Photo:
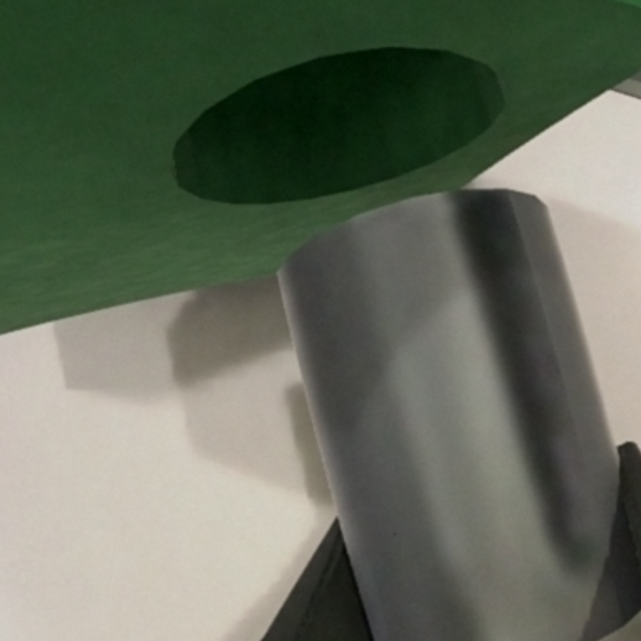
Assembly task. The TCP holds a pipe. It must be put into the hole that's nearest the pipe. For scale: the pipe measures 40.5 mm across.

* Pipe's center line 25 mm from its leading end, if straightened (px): (455, 412)
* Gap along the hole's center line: 16 mm

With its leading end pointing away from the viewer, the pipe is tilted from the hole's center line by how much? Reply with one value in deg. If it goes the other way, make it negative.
4.6

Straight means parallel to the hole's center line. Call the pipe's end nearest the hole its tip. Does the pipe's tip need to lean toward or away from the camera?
It needs to lean toward the camera.
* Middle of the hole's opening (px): (340, 139)

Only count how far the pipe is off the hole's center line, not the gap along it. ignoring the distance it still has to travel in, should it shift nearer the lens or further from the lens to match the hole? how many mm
nearer the lens, 10 mm

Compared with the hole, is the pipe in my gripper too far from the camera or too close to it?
It's too far from the camera.
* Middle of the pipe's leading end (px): (413, 248)
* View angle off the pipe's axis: 73.1°
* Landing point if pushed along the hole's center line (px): (389, 152)

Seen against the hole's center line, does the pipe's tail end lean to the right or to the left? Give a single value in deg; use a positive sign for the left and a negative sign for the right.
-0.7

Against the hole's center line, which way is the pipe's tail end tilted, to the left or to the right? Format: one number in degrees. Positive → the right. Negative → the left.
0.7
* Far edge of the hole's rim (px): (357, 189)
